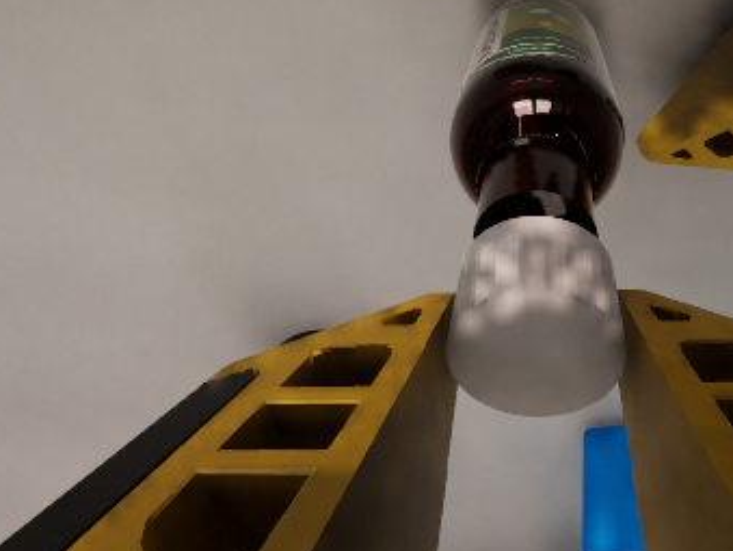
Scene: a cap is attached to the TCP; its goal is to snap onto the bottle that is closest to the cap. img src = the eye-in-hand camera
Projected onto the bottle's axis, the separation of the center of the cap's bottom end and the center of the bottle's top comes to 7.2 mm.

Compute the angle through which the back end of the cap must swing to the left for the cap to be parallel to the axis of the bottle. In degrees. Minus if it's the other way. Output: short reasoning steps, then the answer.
Leading end at (536, 276)
20 mm back along its center line: (535, 366)
If it were straight, that would be at (536, 369)
The difference has a component of 0.3 px to the left
At about 6.27 px/mm, that's 0.3 / 6.27 = 0.0 mm
Its back end leans asin(0.0 / 20) = 0° that way
=> 0
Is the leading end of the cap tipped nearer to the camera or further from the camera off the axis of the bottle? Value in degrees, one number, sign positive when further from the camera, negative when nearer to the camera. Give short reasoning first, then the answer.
If it were straight, the cap would be seen about 45° from end-on
It's seen about 44° from end-on
Its back end leans 45 - 44 = 1° nearer to the camera, so its leading end points further from the camera
=> 1
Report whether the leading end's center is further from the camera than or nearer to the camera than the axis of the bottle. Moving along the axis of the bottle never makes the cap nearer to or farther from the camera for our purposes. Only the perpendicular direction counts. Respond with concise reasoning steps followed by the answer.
Leading end at (536, 276), bottle at (535, 241)
Gap along the axis ≈ 7.2 mm
Pushed straight on, it lands at (537, 251)
Its miss has a component of 9.9 px further from the camera
Scale that way ≈ 3.67 px/mm
Offset = 9.9 / 3.67 = 2.7 mm
=> further
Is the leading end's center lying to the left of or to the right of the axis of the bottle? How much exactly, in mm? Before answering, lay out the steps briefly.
Leading end at (536, 276), bottle at (535, 241)
Gap along the axis ≈ 7.2 mm
Pushed straight on, it lands at (537, 251)
Its miss has a component of 1.6 px to the right
Scale that way ≈ 4.85 px/mm
Offset = 1.6 / 4.85 = 0.3 mm
=> 0.3 mm right
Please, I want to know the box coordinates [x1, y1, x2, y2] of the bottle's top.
[472, 190, 598, 286]
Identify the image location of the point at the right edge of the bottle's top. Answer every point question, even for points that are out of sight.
(598, 242)
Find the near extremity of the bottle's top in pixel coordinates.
(535, 190)
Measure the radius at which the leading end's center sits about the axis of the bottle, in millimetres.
2.7
